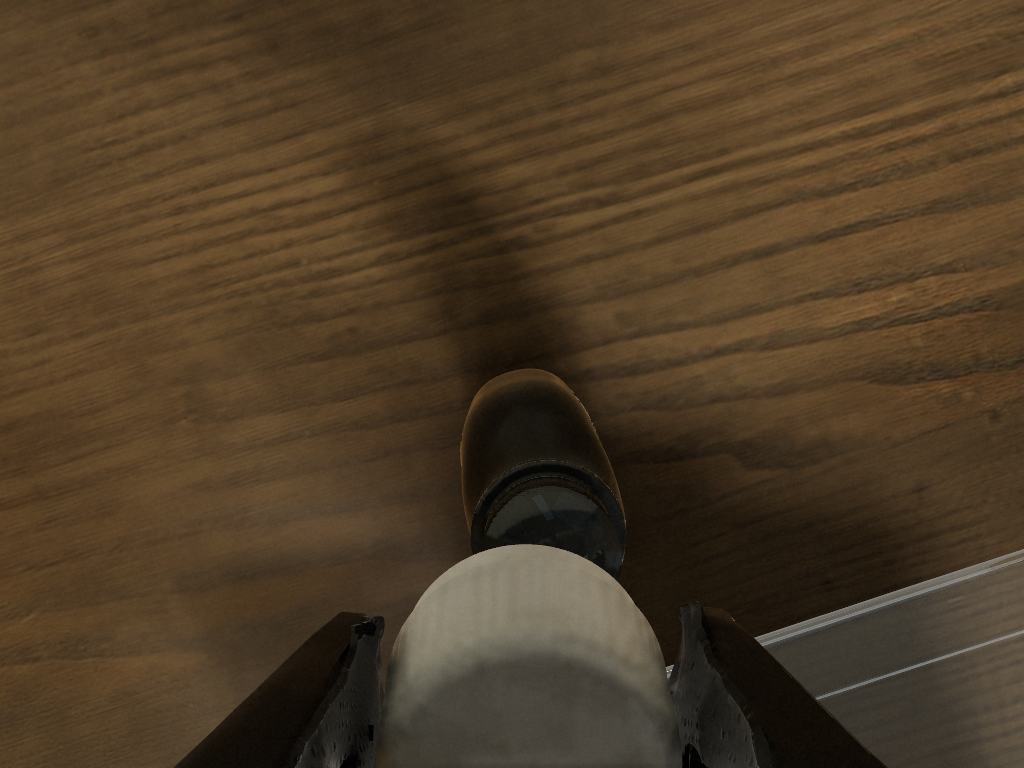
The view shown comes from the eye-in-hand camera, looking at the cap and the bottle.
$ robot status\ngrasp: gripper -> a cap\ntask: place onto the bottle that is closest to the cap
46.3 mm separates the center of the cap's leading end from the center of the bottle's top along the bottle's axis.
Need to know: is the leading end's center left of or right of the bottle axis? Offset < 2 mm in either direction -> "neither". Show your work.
Leading end at [525, 657], bottle at [551, 559]
Gap along the axis ≈ 46.3 mm
Pushed straight on, it lands at [521, 550]
Its miss has a component of 29.0 px left
Scale that way ≈ 5.85 px/mm
Offset = 29.0 / 5.85 = 5.0 mm
=> left
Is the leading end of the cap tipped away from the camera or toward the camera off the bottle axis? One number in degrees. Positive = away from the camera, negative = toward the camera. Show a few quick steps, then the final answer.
Leading end at [525, 657]
10 mm back along its center line: [527, 707]
If it were straight, that would be at [526, 695]
The difference has a component of 12.4 px away from the camera
At about 9.12 px/mm, that's 12.4 / 9.12 = 1.4 mm
Its back end leans asin(1.4 / 10) = 8° that way, so its leading end points toward the camera
=> -8
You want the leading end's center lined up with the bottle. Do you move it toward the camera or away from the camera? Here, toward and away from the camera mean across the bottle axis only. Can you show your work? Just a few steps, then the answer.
Leading end at [525, 657], bottle at [551, 559]
Gap along the axis ≈ 46.3 mm
Pushed straight on, it lands at [521, 550]
Its miss has a component of 12.4 px toward the camera
Scale that way ≈ 5.74 px/mm
Offset = 12.4 / 5.74 = 2.2 mm
=> away
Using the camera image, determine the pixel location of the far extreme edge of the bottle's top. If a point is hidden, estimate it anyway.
[558, 628]
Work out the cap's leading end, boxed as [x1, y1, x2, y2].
[402, 542, 648, 766]
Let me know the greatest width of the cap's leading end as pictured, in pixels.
246 px
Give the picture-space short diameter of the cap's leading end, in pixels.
222 px
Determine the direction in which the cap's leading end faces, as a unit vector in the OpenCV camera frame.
[0.00, -0.22, 0.98]
